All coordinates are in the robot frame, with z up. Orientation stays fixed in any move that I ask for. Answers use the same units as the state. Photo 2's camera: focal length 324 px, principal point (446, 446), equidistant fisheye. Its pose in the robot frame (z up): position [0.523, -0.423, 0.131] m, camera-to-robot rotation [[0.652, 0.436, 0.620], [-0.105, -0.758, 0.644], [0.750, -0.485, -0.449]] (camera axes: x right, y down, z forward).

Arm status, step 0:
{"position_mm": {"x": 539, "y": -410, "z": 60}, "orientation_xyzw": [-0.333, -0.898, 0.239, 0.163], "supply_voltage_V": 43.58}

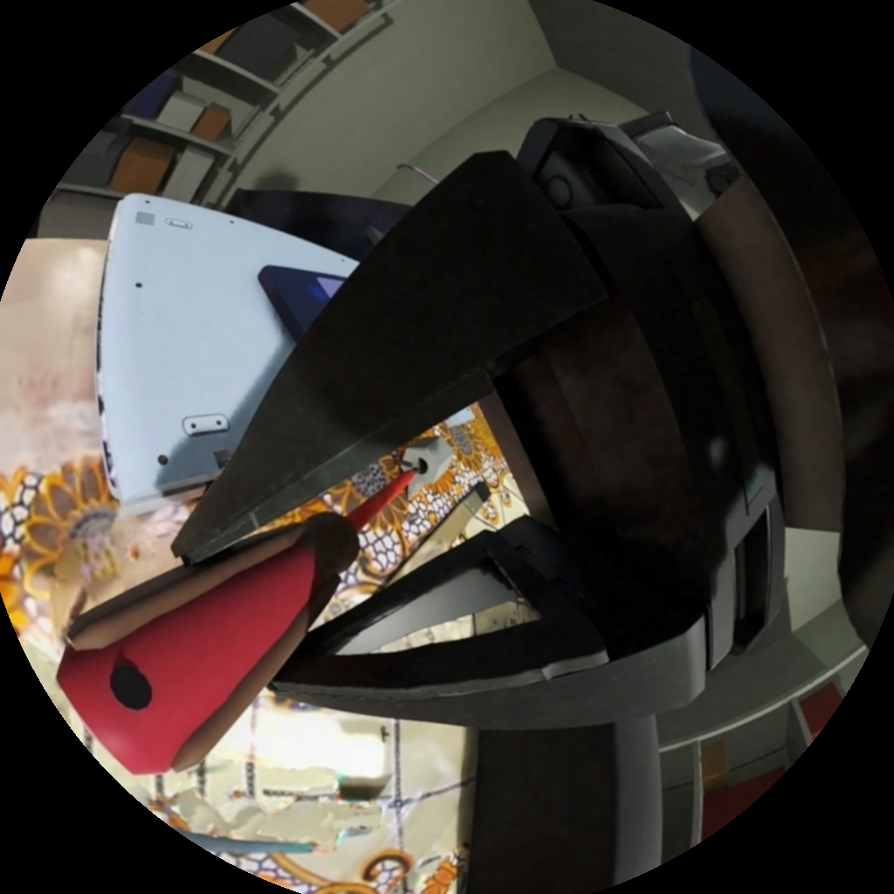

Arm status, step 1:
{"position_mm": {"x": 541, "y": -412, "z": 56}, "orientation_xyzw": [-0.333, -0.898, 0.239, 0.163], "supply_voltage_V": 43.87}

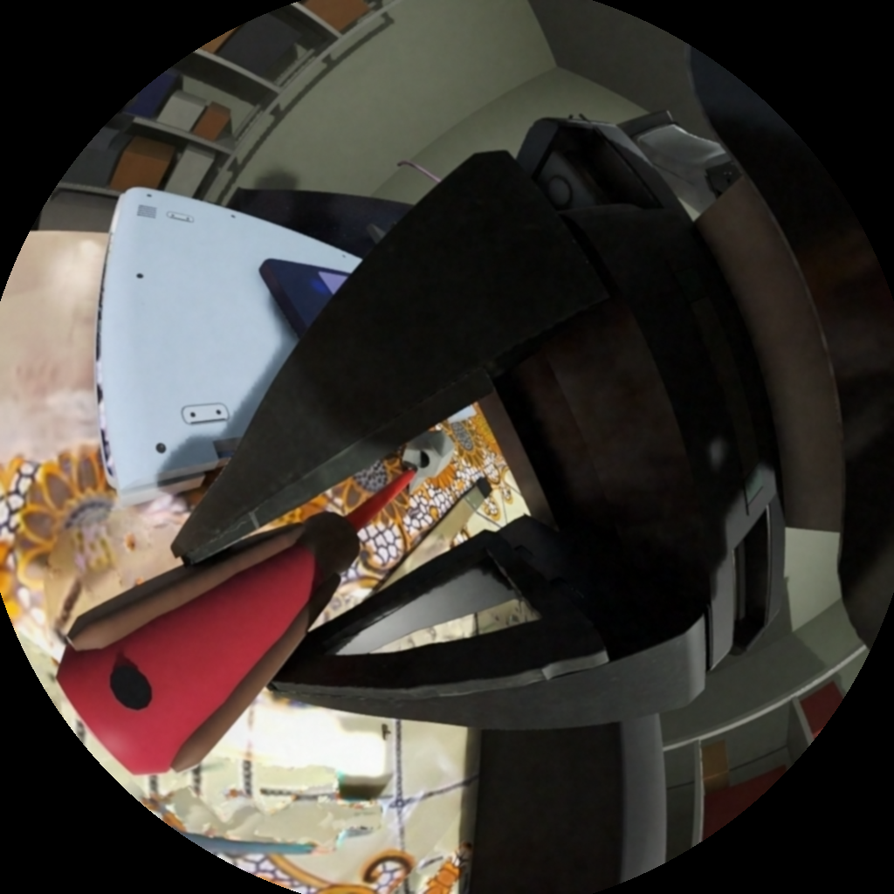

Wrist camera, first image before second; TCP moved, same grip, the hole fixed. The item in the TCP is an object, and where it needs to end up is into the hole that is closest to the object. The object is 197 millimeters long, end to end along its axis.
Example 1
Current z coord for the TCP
56
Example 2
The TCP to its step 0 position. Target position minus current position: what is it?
{"x": -2, "y": 2, "z": 4}
